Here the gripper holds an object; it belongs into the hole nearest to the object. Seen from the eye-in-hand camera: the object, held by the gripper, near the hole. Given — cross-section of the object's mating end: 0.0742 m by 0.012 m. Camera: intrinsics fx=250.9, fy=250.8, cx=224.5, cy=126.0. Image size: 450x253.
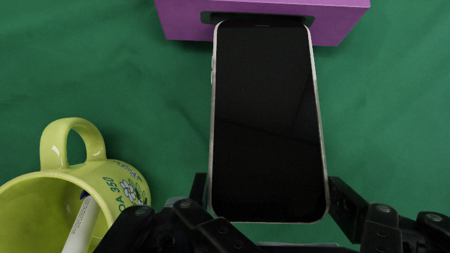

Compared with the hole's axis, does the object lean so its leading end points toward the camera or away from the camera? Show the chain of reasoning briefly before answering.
If it were straight, the object would be seen about 53° from end-on
It's seen about 48° from end-on
Its back end leans 53 - 48 = 5° toward the camera, so its leading end points away from the camera
So: away
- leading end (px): (261, 23)
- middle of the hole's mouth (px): (257, 20)
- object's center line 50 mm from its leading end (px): (262, 78)
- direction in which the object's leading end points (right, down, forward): [0.02, -0.94, 0.33]
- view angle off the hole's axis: 53°
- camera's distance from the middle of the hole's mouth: 22.0 cm
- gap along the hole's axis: 3.0 mm
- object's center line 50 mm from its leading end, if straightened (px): (262, 81)
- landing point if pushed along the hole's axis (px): (261, 20)
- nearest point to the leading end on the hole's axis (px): (257, 23)
